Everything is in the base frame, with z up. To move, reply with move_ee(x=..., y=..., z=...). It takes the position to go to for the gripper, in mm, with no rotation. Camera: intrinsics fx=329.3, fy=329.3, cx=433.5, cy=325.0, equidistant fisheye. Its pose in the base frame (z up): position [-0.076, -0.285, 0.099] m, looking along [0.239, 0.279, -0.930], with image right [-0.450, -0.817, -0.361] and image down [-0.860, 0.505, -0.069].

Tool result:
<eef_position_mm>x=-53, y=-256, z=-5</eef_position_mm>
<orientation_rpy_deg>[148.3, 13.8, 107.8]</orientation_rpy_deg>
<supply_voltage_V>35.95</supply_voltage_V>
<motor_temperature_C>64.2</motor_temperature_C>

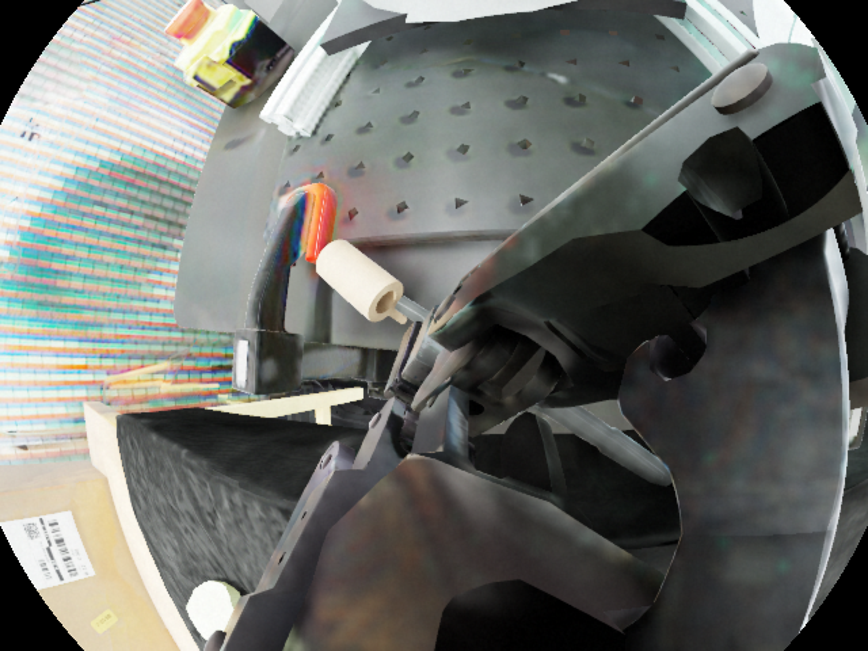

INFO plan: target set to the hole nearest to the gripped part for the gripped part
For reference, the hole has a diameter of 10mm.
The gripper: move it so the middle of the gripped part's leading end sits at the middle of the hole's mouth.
move_ee(x=-51, y=-252, z=-2)
